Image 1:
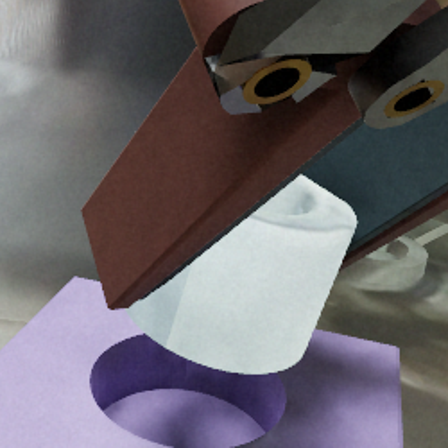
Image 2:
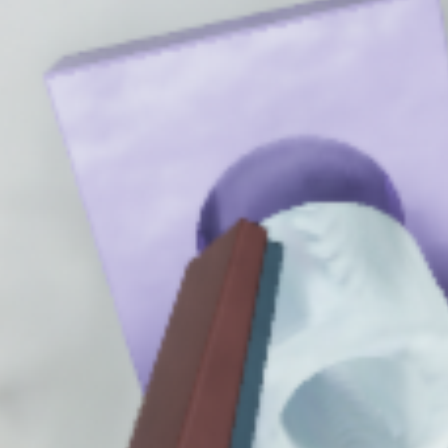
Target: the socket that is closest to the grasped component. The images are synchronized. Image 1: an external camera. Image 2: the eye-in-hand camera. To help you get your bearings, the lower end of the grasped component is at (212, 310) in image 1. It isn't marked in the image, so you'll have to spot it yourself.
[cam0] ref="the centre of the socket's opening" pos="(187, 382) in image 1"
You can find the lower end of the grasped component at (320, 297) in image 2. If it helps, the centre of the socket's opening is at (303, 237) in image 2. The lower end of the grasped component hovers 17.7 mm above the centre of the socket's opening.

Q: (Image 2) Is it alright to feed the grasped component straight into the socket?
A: Not yet. Tilt the grasped component's back end 11° closer to the camera, pivoting on its leading end. Shift the grasped component 3.7 mm closer to the camera. Then guide it straight in.
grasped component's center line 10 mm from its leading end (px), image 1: (227, 267)
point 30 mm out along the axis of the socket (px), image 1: (199, 251)
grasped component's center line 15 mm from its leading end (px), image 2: (337, 357)
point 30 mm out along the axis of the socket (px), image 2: (324, 313)
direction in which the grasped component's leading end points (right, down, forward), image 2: [-0.23, -0.41, 0.88]
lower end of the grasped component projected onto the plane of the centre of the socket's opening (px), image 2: (308, 254)
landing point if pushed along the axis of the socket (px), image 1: (204, 386)
